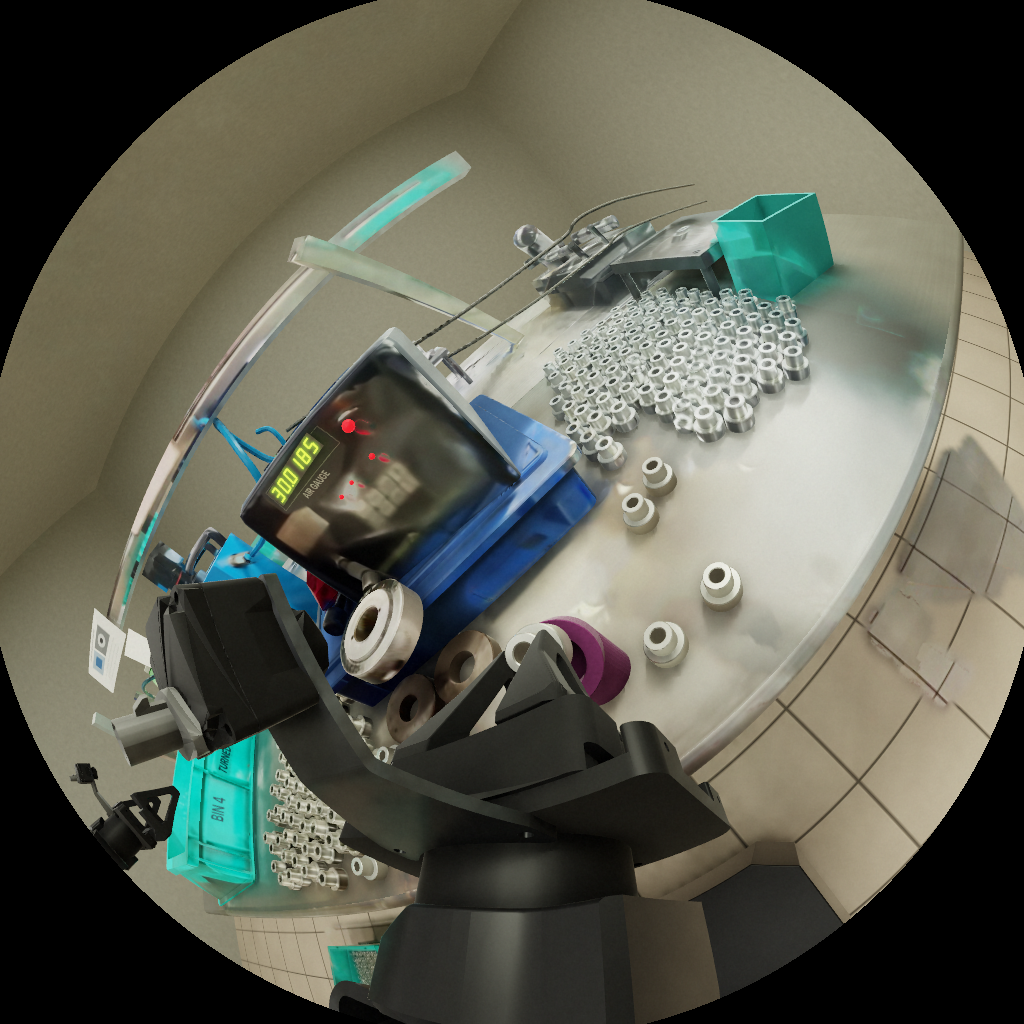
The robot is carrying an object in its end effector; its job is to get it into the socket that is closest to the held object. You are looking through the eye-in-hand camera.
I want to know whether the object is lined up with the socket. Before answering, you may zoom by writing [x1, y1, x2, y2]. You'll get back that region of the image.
[420, 550, 600, 730]
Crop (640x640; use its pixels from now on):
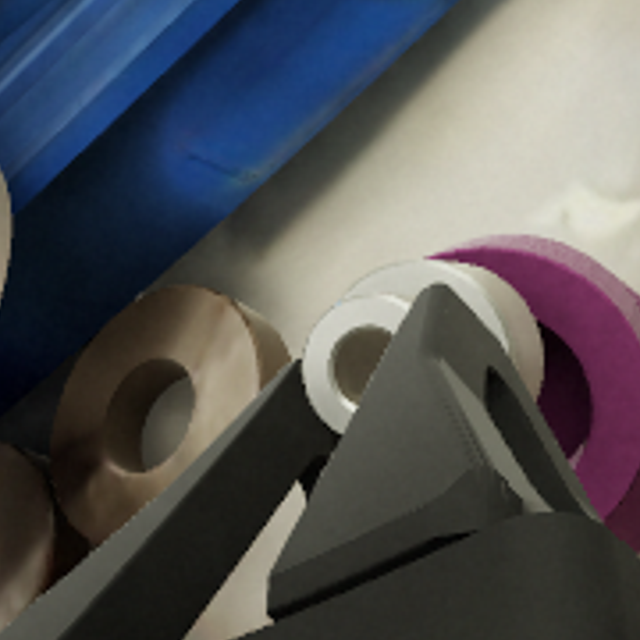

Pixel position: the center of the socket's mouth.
[485, 411]

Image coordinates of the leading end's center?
[446, 361]

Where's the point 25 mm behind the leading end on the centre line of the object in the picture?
[371, 369]

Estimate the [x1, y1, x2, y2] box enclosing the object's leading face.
[354, 262, 543, 460]

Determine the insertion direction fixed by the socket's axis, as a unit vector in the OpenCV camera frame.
[0.26, 0.21, 0.94]

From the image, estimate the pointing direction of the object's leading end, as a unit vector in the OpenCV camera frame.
[0.46, 0.30, 0.84]

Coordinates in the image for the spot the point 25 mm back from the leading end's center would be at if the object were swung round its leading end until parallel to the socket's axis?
[412, 393]

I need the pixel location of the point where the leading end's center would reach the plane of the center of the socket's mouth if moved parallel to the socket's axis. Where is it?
[454, 354]

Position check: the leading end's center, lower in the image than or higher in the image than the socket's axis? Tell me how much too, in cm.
Higher, 0.87 cm

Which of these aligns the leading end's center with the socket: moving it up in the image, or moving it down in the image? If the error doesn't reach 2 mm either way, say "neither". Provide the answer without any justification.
Down

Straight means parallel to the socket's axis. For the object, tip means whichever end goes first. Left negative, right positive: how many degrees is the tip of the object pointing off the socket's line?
12°

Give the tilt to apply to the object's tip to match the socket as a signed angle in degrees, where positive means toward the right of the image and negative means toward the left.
-12°

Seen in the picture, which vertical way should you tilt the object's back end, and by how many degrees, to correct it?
Down, 7°

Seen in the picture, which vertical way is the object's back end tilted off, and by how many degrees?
Up, 7°

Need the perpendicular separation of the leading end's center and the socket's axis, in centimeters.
0.99 cm
